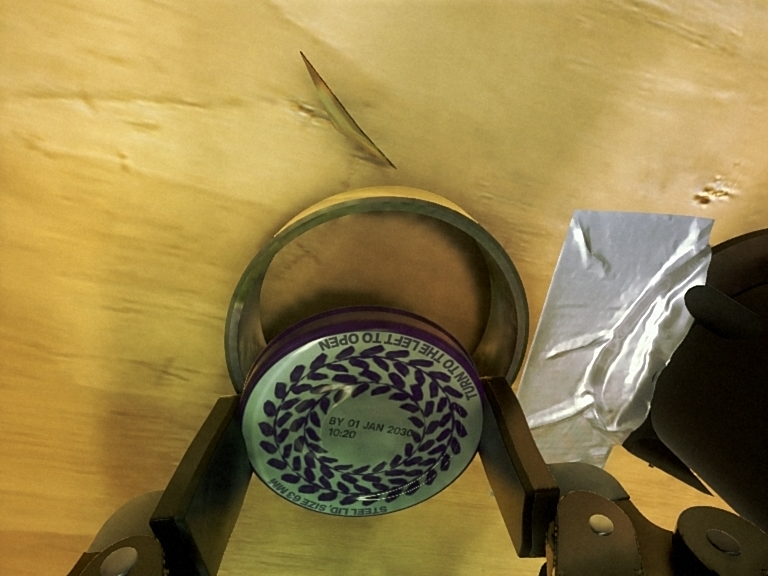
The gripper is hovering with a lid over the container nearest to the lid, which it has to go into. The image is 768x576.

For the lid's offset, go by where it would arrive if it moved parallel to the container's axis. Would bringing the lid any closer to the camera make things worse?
No
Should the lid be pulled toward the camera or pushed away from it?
pulled
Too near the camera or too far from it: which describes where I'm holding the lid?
Too far from it.
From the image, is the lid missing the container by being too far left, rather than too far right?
Yes
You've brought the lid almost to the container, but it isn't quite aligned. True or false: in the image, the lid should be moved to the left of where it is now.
False
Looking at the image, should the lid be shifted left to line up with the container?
No
